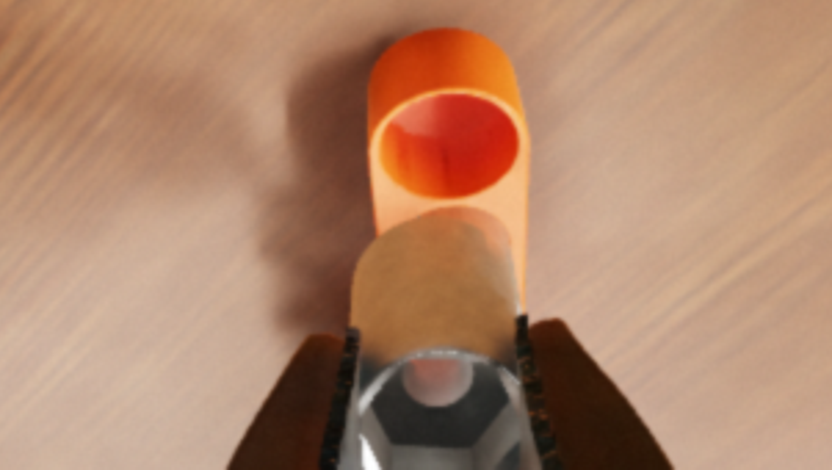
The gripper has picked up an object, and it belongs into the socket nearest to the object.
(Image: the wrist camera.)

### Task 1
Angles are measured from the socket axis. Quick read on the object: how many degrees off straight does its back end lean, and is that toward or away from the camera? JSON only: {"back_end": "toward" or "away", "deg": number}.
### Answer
{"back_end": "toward", "deg": 18}
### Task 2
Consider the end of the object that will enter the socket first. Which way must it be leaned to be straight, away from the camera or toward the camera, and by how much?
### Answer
Toward the camera, 18°
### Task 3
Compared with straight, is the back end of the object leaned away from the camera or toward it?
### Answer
Toward the camera
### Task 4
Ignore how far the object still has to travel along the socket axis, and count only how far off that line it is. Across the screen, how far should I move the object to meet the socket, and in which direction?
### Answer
3.2 mm to the right
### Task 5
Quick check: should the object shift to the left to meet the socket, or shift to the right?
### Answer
It should shift to the right.
